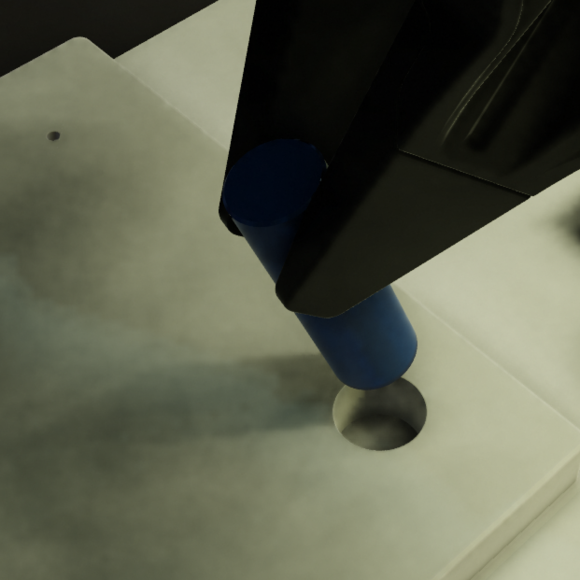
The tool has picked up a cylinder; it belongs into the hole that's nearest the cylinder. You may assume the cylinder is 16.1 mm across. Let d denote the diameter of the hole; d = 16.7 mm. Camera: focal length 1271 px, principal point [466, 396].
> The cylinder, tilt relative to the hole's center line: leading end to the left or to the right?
Right

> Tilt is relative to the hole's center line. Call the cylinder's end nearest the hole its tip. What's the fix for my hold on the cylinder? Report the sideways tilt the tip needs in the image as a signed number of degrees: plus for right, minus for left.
-17.7°

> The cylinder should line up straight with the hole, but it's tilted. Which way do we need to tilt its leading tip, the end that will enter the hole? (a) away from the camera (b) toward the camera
b

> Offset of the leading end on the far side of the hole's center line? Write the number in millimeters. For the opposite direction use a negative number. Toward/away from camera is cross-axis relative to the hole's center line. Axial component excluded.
+6.1
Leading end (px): [374, 351]
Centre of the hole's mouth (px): [379, 410]
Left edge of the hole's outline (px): [332, 410]
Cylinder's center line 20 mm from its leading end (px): [338, 290]
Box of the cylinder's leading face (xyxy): [331, 313, 418, 391]
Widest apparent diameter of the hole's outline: 93 px
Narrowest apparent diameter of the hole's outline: 76 px
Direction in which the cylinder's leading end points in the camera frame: [0.24, 0.48, 0.84]
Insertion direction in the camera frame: [-0.06, 0.57, 0.82]
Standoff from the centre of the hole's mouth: 9.6 mm
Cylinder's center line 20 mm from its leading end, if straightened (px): [375, 279]
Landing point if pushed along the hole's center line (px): [374, 382]
